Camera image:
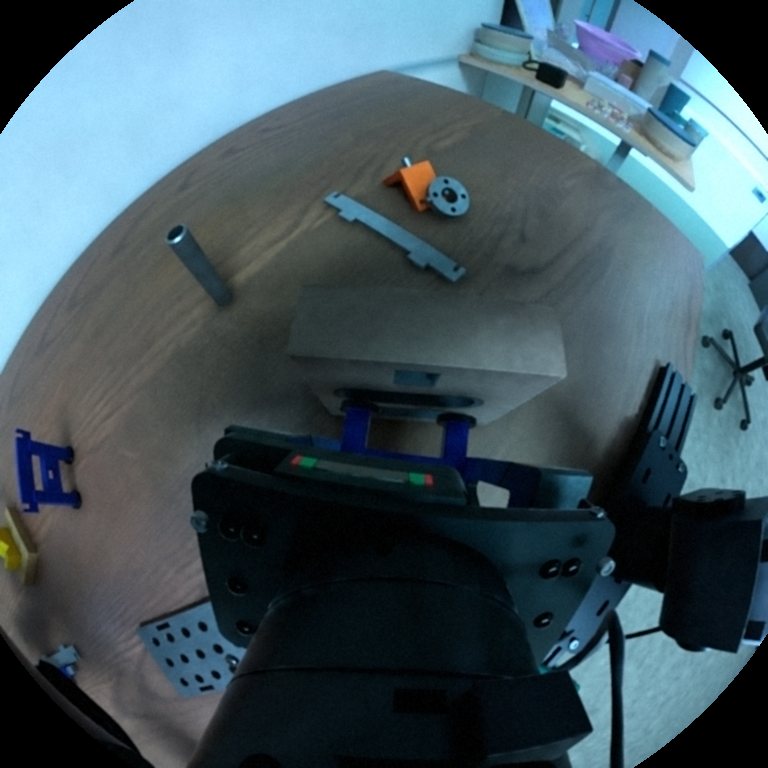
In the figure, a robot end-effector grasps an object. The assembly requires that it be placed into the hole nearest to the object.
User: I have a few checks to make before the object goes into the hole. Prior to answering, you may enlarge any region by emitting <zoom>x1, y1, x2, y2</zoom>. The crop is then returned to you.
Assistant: <zoom>270, 290, 550, 570</zoom>
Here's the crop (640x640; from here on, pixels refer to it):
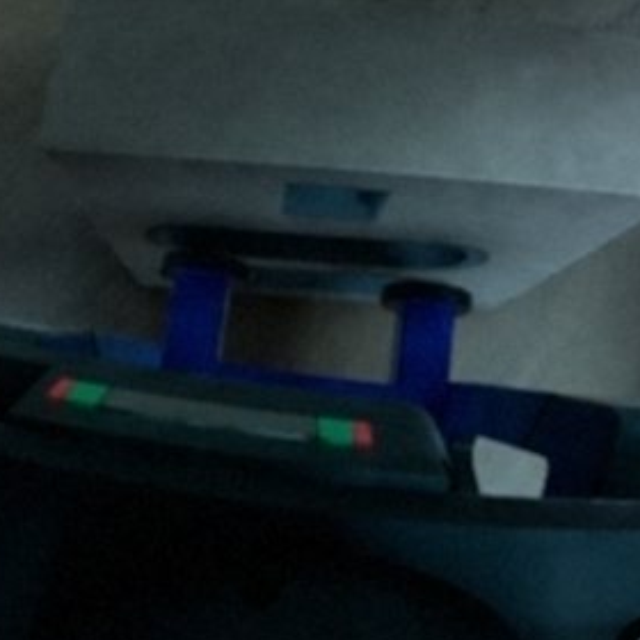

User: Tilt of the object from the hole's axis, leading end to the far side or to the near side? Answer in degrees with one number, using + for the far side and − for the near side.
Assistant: 0

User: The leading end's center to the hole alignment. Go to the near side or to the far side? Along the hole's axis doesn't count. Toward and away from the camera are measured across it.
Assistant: far side

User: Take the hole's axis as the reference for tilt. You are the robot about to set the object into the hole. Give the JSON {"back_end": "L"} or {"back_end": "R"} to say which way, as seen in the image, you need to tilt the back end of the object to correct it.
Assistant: {"back_end": "R"}

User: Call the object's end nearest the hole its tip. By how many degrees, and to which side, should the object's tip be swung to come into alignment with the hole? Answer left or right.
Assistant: 4 degrees, left

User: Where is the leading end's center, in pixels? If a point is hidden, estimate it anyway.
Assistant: [317, 278]

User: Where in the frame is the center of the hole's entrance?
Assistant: [318, 249]

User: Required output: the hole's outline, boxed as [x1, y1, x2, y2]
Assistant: [167, 227, 467, 268]

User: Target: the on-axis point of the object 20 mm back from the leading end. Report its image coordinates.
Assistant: [306, 363]

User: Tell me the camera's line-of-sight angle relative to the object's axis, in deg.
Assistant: 77°

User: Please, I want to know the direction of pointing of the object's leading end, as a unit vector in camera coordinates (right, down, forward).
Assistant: [0.14, -0.95, 0.29]

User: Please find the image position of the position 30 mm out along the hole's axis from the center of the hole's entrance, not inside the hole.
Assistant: [311, 368]

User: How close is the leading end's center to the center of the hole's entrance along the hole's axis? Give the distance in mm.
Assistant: 10.1 mm

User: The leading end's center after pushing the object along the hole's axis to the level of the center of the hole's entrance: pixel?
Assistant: [319, 236]
